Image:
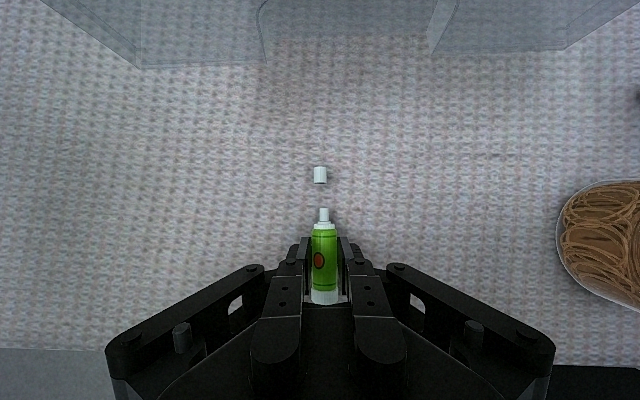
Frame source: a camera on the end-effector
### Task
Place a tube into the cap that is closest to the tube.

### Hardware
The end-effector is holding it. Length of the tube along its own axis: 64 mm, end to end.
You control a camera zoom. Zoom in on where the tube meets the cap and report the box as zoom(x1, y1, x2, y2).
zoom(280, 170, 380, 270)
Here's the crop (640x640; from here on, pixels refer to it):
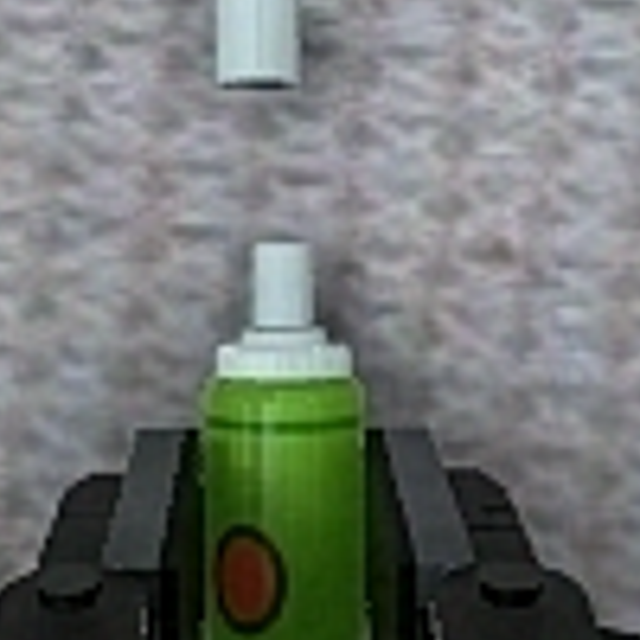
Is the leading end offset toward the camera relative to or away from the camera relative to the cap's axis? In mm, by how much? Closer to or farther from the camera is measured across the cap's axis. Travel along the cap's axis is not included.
Hard to tell from this view: somewhere between 9.0 mm toward and 18.0 mm away. A closer look or another angle would help.
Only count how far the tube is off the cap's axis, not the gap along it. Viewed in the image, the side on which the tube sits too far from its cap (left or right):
Right
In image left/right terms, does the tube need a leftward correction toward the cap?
Yes
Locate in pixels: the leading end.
x=282, y=244
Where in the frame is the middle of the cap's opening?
x=257, y=83
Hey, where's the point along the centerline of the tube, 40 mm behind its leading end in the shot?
x=285, y=610
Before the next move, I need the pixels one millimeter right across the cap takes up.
8.9
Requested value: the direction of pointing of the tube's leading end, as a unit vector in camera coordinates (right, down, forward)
[-0.01, -1.00, 0.04]
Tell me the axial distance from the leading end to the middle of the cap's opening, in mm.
18.1 mm
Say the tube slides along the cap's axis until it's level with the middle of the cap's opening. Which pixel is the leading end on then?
x=280, y=81
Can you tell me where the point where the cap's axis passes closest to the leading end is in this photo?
x=258, y=245
